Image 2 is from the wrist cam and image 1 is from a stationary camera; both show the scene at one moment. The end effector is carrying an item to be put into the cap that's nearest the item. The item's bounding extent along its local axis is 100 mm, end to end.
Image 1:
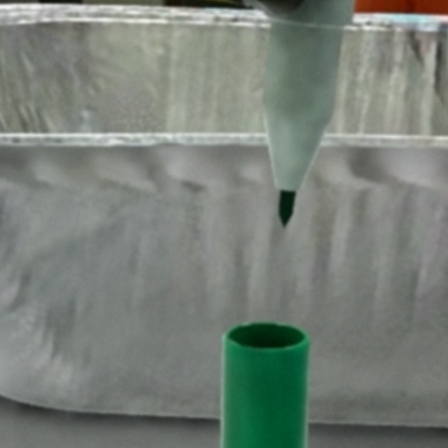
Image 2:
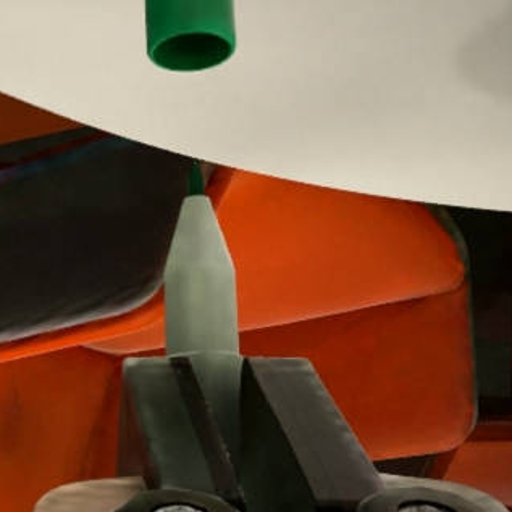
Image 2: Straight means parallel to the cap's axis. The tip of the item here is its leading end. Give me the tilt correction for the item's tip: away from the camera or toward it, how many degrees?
Away from the camera, 5°
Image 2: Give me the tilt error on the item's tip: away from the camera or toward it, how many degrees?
Toward the camera, 5°
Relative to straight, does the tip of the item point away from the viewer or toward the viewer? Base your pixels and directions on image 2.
toward
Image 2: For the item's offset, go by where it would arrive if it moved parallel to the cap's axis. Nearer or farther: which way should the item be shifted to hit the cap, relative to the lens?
Nearer
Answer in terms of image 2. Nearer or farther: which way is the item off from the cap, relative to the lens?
Farther
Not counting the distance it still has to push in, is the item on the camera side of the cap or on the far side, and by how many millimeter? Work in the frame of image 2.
On the far side, 1.9 mm.
